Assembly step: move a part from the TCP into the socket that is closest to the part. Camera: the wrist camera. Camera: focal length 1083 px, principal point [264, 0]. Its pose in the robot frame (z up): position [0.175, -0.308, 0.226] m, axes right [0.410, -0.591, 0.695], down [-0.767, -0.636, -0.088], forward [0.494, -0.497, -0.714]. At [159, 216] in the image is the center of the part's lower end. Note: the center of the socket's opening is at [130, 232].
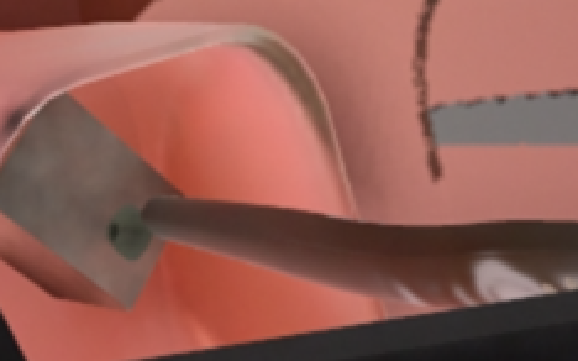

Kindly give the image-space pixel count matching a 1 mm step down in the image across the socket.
5.3

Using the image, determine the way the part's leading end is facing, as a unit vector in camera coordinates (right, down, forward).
[-0.52, 0.09, 0.85]

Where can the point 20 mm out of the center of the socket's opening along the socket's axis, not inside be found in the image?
[197, 239]

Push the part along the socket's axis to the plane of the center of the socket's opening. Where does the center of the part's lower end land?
[137, 214]

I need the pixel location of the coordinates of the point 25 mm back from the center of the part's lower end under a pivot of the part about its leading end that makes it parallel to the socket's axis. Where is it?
[249, 224]

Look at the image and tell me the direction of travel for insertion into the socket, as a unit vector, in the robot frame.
[0.00, 0.00, -1.00]

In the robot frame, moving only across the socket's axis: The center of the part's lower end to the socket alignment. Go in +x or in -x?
-x

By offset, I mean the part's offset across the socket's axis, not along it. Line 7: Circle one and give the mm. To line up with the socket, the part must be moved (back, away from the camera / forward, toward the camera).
Forward, toward the camera, 1.3 mm

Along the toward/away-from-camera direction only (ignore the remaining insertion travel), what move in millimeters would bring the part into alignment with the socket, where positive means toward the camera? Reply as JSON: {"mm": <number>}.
{"mm": 1.3}

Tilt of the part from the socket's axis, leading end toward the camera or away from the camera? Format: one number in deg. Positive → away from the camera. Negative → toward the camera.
12

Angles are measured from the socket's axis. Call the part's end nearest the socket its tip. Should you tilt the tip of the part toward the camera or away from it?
toward

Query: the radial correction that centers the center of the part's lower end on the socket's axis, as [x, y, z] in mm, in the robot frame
[-3.8, -0.5, 0.0]

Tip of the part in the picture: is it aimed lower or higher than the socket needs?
higher

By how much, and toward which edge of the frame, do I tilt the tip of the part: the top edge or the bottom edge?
3° toward the bottom edge

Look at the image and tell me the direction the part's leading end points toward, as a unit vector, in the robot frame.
[0.14, -0.17, -0.98]
